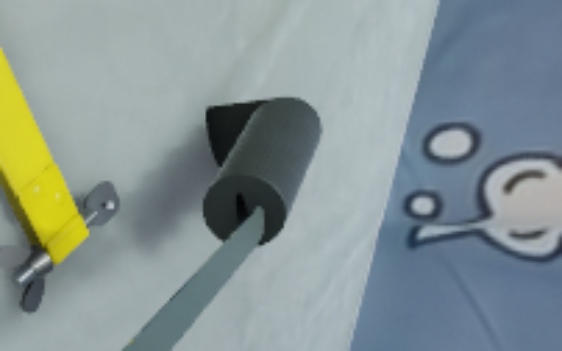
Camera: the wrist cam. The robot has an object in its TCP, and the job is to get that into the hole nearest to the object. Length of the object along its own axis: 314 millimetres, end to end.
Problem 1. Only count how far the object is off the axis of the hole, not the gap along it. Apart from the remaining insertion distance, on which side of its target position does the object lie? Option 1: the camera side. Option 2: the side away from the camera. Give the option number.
1
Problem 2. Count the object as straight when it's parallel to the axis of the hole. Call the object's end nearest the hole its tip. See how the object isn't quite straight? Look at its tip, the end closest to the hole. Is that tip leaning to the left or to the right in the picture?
Right
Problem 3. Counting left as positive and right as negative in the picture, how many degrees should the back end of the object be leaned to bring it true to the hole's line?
-7°
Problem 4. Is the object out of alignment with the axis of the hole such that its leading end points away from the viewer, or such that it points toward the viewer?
Away
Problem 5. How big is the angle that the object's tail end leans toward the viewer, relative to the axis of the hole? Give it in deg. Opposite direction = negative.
12
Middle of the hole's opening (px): [242, 213]
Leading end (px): [263, 219]
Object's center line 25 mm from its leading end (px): [238, 248]
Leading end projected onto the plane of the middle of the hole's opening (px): [267, 210]
